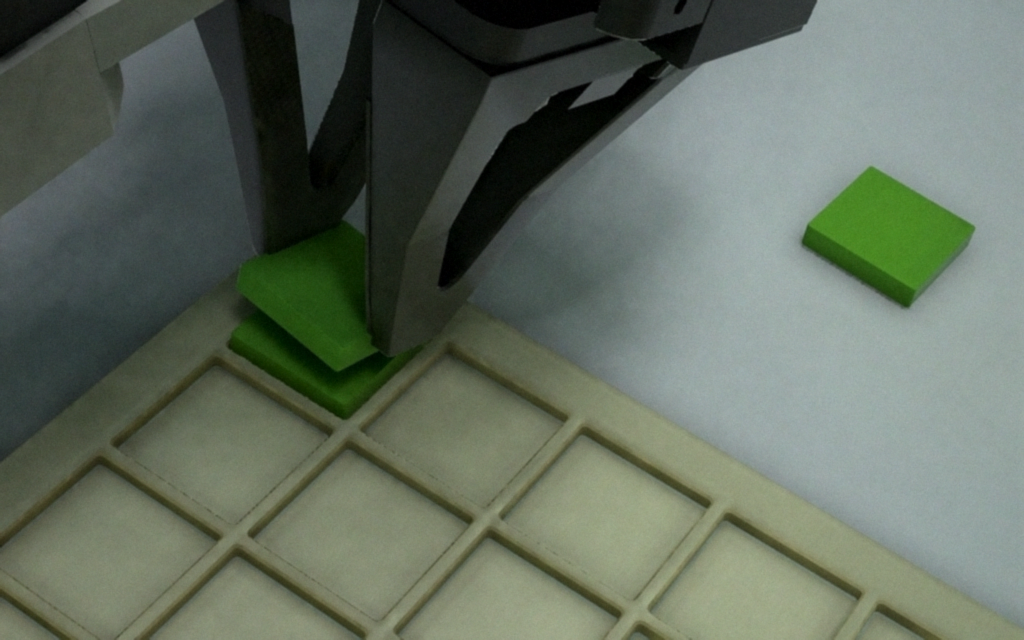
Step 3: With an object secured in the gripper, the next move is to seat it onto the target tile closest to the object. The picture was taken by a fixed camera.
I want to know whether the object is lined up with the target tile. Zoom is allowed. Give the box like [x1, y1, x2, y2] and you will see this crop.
[250, 130, 600, 480]
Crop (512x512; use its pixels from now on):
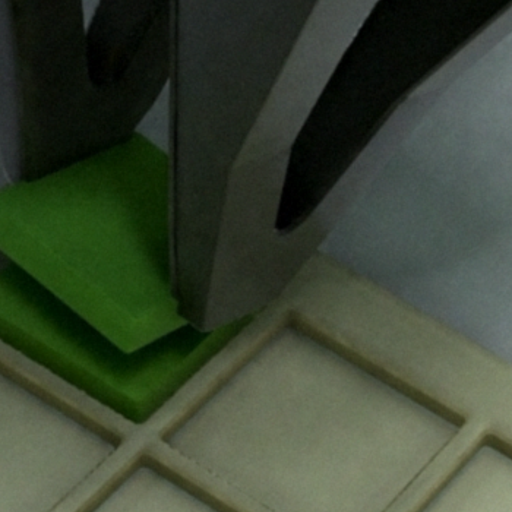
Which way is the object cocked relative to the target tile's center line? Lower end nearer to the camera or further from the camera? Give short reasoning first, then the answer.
Lower end at (127, 255)
10 mm back along its center line: (144, 189)
If it were straight, that would be at (132, 195)
The difference has a component of 8.2 px further from the camera
At about 6.2 px/mm, that's 8.2 / 6.2 = 1.3 mm
Its tail end leans asin(1.3 / 10) = 7° that way, so its lower end points nearer to the camera
Final answer: nearer
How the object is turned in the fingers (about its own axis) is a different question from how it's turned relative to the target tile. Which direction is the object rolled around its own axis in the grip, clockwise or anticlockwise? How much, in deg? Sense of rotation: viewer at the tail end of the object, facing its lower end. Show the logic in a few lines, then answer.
Across its lower end, its midline runs from (54, 196) to (202, 316)
Square in the fingers, that would run from (55, 196) to (201, 316)
So it's rolled about 1° anticlockwise
Final answer: 1° anticlockwise
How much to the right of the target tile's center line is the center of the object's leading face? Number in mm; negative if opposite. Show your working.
Lower end at (127, 255), target tile at (120, 288)
Gap along the axis ≈ 6.4 mm
Pushed straight on, it lands at (124, 292)
Its miss has a component of 4.5 px to the right
Scale that way ≈ 8.44 px/mm
Offset = 4.5 / 8.44 = 0.5 mm
Final answer: +0.5
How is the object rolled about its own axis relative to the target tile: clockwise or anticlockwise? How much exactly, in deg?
8° clockwise
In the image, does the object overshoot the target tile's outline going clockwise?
Yes.
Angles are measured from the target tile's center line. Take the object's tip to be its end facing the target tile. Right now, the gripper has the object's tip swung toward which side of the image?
Left
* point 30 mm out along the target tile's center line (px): (135, 106)
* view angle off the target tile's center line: 43°
